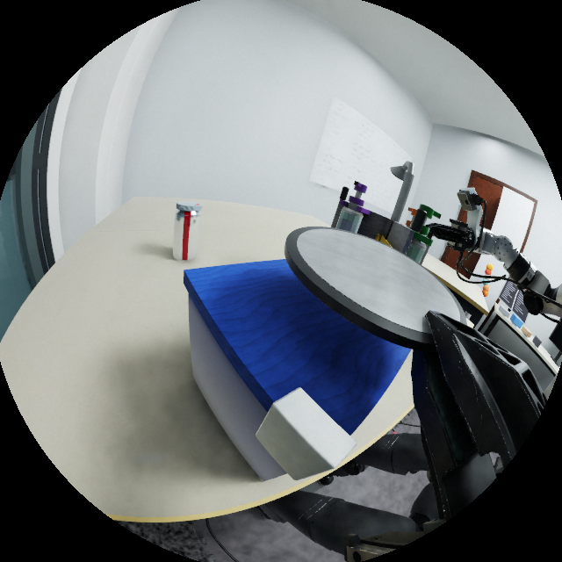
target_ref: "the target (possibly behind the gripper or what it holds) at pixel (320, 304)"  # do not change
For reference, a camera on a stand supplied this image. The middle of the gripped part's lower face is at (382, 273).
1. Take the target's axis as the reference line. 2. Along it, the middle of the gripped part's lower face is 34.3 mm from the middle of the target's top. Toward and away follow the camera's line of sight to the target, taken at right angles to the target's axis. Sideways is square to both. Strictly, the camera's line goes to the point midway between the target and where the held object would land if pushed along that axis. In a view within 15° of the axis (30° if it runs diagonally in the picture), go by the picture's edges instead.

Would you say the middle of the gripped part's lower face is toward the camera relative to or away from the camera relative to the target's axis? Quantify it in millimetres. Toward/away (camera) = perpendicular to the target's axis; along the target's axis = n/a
Toward, 2 mm

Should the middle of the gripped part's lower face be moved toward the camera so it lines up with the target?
No

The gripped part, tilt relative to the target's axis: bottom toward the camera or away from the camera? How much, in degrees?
Away, 5°

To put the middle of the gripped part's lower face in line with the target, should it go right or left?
Left

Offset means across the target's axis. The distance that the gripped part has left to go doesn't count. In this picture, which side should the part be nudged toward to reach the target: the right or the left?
It should be nudged toward the left.
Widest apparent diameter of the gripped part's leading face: 199 px
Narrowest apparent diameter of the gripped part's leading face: 81 px
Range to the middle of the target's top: 12.3 cm
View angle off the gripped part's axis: 71°
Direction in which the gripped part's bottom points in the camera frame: [-0.21, 0.82, 0.53]
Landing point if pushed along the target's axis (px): (355, 324)
